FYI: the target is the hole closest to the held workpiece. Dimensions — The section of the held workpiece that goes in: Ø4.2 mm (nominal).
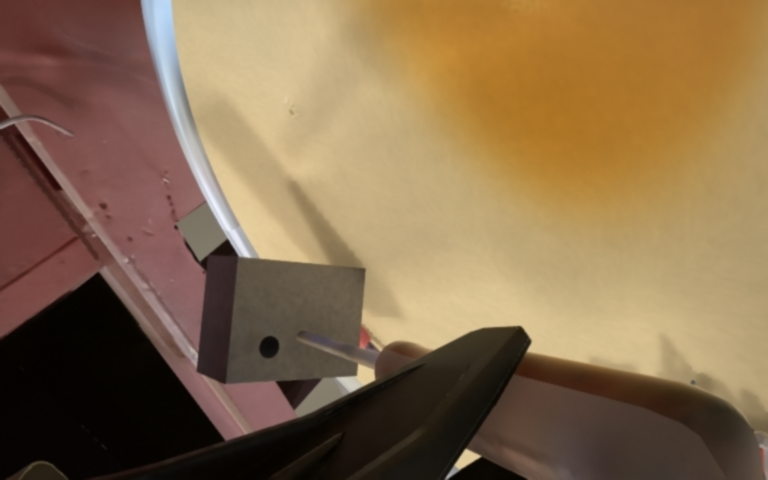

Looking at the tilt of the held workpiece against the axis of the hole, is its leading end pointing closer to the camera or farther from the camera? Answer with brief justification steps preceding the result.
If it were straight, the held workpiece would be seen about 33° from end-on
It's seen about 20° from end-on
Its tail end leans 33 - 20 = 13° closer to the camera, so its leading end points farther from the camera
Answer: Farther

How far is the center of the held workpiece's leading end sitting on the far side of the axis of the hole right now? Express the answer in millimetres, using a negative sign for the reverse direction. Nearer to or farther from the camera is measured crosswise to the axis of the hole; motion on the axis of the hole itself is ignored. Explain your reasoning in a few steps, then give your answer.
Leading end at (301, 336), hole at (269, 347)
Gap along the axis ≈ 14.8 mm
Pushed straight in, it lands at (281, 331)
Its miss has a component of 7.2 px farther from the camera
Scale that way ≈ 2.24 px/mm
Offset = 7.2 / 2.24 = 3.2 mm
Answer: 3.2
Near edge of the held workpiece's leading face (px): (296, 334)
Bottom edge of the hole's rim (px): (266, 358)
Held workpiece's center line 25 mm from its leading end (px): (326, 344)
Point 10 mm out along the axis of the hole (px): (282, 351)
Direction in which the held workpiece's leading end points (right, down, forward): [-0.45, 0.04, 0.89]
